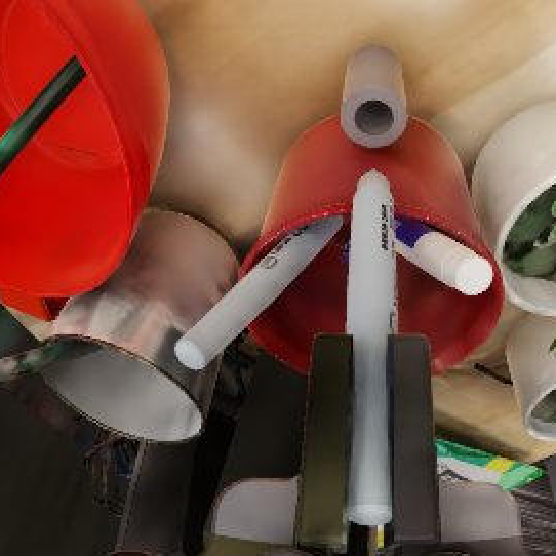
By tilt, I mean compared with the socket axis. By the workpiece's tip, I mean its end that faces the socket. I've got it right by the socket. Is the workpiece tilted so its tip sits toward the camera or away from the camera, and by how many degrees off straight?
Tip toward the camera, 2°
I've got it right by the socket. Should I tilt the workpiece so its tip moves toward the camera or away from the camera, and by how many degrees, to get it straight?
Tip away from the camera, 2°
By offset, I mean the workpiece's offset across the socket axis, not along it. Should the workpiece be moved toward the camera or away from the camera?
toward the camera
